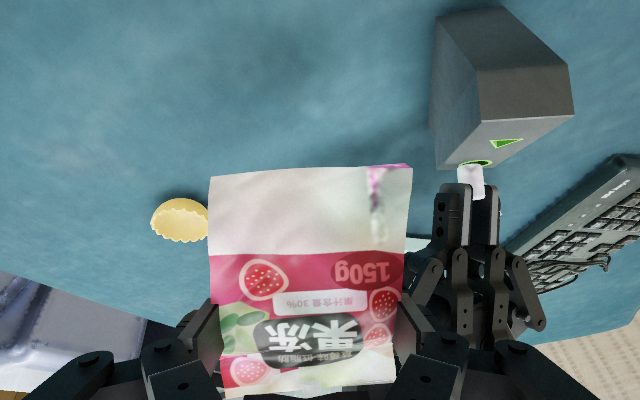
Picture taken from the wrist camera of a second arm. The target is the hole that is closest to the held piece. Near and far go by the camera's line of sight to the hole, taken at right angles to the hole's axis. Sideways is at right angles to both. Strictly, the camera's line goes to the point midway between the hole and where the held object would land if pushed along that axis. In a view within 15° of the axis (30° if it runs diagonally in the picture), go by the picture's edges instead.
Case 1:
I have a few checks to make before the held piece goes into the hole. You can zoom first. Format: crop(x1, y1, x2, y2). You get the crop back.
crop(410, 120, 510, 220)
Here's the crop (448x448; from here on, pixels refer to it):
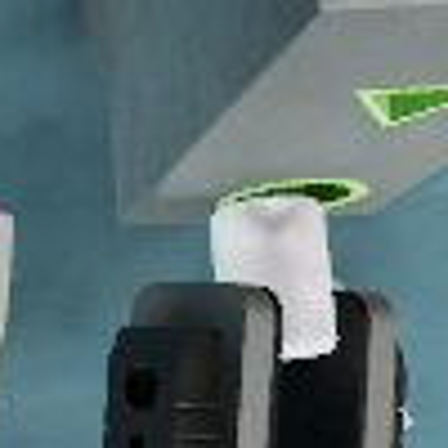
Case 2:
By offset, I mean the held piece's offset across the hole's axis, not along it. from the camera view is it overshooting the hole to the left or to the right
to the left
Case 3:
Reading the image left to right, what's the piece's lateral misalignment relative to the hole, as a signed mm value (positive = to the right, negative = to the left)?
-3.5 mm
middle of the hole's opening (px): (291, 198)
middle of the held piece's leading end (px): (265, 208)
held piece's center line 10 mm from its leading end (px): (271, 276)
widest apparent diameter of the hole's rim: 121 px
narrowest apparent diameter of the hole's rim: 25 px
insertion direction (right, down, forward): [-0.02, -0.99, 0.15]
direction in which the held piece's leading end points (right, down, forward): [-0.02, -0.98, 0.18]
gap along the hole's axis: 0.13 cm
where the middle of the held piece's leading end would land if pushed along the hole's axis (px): (264, 199)
